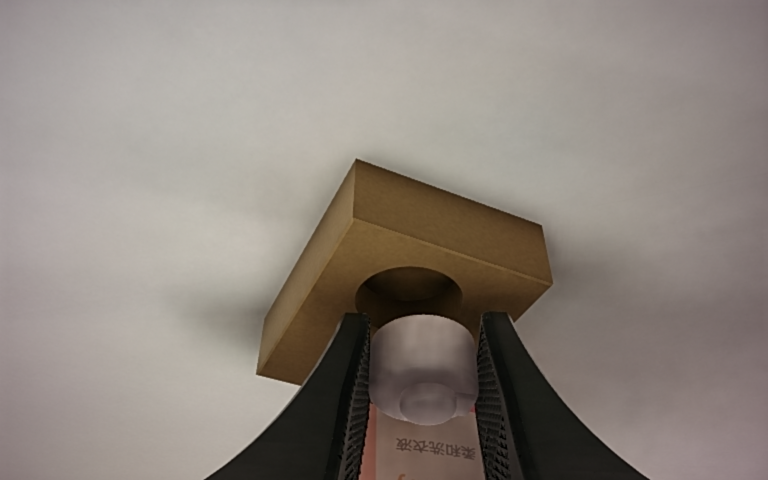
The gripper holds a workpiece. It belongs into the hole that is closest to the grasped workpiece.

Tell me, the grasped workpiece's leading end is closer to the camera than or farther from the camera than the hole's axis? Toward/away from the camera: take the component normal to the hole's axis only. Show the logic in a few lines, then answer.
Leading end at [422, 344], hole at [409, 302]
Gap along the axis ≈ 9.5 mm
Pushed straight in, it lands at [421, 312]
Its miss has a component of 11.0 px farther from the camera
Scale that way ≈ 2.47 px/mm
Offset = 11.0 / 2.47 = 4.5 mm
=> farther
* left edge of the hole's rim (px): [354, 303]
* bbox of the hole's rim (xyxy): [354, 266, 463, 334]
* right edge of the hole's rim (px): [463, 301]
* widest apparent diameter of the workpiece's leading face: 105 px
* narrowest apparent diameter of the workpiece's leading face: 61 px
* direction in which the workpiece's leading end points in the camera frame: [0.02, -0.73, 0.69]
